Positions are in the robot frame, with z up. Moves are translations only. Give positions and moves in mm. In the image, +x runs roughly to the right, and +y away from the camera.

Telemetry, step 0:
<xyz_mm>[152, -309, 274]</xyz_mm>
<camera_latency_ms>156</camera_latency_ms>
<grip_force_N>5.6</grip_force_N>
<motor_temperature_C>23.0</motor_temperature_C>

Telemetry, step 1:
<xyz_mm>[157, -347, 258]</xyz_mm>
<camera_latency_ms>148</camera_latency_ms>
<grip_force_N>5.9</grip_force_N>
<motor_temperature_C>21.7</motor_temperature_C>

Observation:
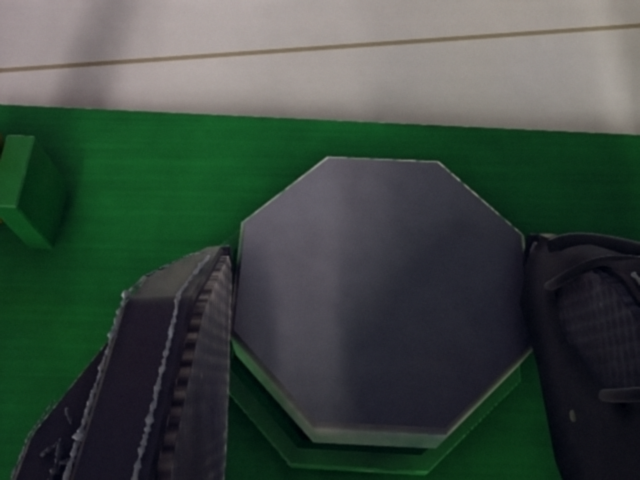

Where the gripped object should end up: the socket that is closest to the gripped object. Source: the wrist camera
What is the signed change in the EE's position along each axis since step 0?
[5, -38, -16]

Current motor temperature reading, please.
21.7 C
